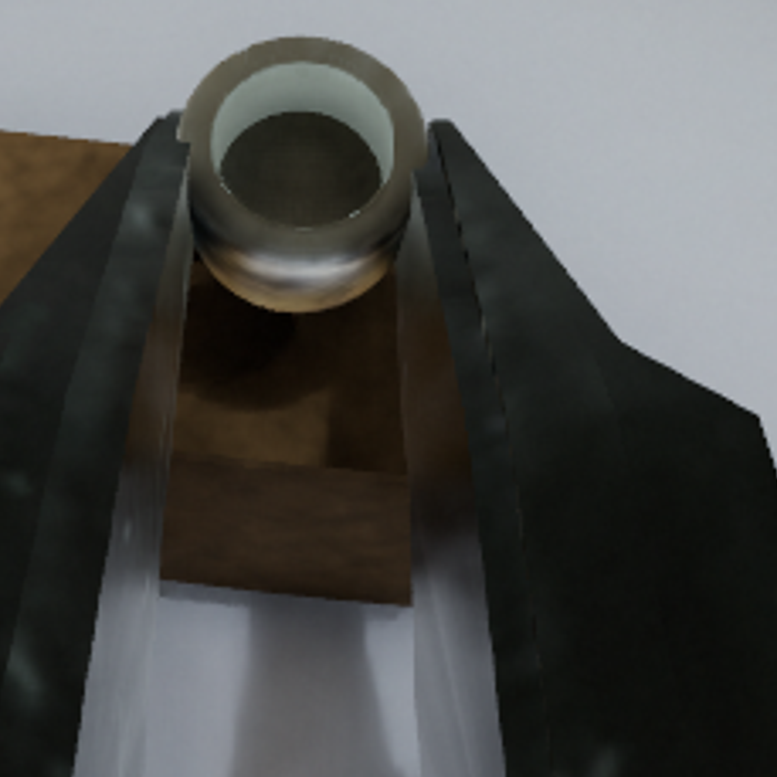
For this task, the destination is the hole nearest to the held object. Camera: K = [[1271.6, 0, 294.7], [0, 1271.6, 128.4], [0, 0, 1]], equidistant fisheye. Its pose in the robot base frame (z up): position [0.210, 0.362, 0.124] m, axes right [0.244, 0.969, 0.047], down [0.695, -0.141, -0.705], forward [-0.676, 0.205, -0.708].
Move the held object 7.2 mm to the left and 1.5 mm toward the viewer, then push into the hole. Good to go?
No. Tilt the held object's top 19° away from the viewer, pivoting on its bottom. Then make that move, and slide it straight in.

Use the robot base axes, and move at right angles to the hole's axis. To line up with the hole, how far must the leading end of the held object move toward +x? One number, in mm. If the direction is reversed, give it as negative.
-0.3

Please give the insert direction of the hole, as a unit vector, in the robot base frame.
[0.00, 0.00, -1.00]

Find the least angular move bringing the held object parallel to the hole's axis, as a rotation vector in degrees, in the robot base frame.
[-6, -18, 0]
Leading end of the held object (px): (297, 217)
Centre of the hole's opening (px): (189, 288)
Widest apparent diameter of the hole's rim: 228 px
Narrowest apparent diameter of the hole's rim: 180 px
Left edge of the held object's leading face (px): (190, 214)
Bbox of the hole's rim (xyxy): [75, 203, 303, 384]
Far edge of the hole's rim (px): (194, 202)
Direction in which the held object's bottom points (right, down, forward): [-0.03, 0.44, 0.90]
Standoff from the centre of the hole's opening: 6.2 mm
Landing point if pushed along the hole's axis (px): (293, 274)
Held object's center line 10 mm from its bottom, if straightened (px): (305, 109)
